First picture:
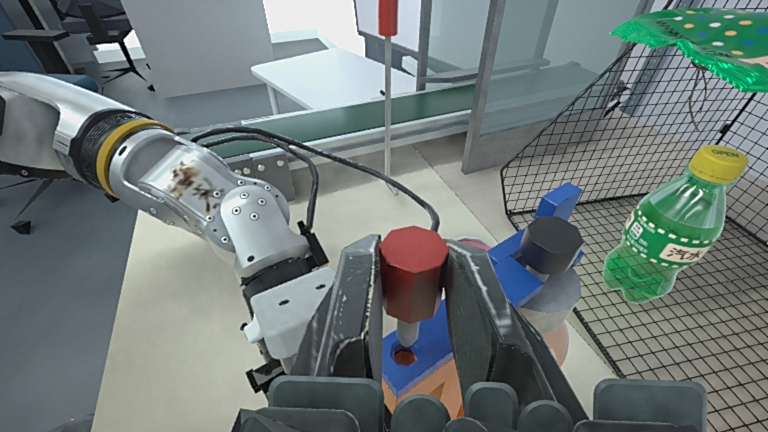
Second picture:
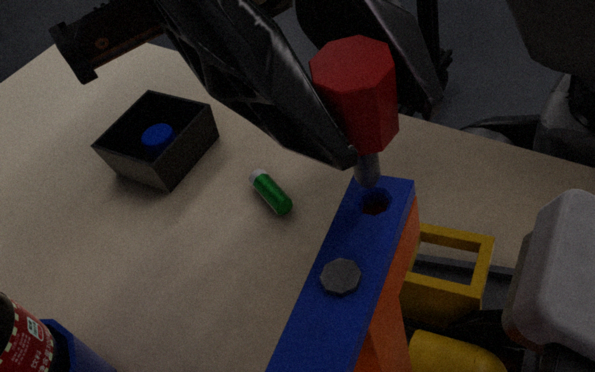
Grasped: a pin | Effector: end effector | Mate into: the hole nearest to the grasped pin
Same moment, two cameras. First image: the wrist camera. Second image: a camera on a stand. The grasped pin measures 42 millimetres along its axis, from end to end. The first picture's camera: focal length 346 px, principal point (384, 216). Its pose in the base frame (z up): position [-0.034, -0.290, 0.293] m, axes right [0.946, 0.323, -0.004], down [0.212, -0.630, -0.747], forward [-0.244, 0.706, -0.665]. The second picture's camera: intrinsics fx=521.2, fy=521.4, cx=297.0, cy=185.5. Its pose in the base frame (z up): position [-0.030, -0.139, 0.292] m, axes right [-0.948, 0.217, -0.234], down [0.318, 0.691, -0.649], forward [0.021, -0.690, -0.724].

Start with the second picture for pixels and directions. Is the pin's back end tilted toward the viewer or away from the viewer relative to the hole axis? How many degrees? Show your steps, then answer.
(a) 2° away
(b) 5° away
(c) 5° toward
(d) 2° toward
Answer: If it were straight, the pin would be seen about 42° from end-on
It's seen about 37° from end-on
Its back end leans 42 - 37 = 5° toward the viewer, so its lower end points away from the viewer
So: c
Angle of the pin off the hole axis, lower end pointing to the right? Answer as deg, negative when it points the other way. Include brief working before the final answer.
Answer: Lower end at (368, 183)
30 mm back along its center line: (356, 103)
If it were straight, that would be at (351, 97)
The difference has a component of 4.2 px to the right
At about 4.46 px/mm, that's 4.2 / 4.46 = 0.9 mm
Its back end leans asin(0.9 / 30) = 2° that way, so its lower end points to the left
So: -2
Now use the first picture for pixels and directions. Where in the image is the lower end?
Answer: (406, 341)
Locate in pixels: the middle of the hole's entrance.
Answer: (405, 352)
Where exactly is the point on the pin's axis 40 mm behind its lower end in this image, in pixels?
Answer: (413, 252)
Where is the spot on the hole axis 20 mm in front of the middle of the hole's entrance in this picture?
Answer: (407, 321)
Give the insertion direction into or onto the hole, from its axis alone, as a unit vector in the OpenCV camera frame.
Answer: [0.00, 0.75, 0.66]
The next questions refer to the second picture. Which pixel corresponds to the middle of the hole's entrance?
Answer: (373, 200)
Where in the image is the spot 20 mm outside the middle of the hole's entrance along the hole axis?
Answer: (362, 151)
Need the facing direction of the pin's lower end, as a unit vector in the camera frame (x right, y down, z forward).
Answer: [0.20, 0.59, 0.78]
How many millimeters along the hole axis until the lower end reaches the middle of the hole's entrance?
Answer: 7.7 mm
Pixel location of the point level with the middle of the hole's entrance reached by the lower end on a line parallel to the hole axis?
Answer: (372, 201)
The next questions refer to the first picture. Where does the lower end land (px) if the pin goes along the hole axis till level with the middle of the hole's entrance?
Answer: (405, 352)
